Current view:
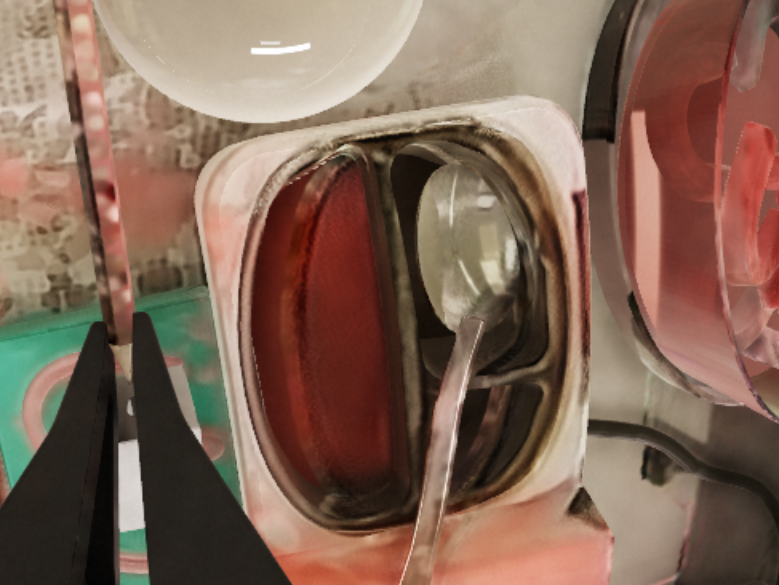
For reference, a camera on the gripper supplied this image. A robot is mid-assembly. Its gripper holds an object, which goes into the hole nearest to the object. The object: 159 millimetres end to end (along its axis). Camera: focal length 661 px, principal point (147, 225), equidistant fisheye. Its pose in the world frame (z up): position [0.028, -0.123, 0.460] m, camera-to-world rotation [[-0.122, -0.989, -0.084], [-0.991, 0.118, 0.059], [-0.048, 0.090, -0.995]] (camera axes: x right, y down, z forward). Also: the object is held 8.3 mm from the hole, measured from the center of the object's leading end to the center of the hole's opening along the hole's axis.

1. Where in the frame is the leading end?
(130, 383)
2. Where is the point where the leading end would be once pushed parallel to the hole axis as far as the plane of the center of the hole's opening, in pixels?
(135, 407)
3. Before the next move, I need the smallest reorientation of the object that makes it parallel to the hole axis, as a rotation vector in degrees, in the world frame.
[0, -16, 0]
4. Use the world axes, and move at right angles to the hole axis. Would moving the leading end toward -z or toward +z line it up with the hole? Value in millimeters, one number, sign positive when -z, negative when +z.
0.3
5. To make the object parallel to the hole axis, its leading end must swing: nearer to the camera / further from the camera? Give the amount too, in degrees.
16° further
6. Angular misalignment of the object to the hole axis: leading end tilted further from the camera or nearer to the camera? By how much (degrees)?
16° nearer
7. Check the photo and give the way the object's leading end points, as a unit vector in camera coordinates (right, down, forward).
[0.13, 0.95, 0.30]
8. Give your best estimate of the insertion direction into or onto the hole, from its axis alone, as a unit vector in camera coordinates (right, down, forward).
[0.12, 0.82, 0.55]
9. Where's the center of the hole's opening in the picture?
(145, 405)
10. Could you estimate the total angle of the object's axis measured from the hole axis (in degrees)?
16
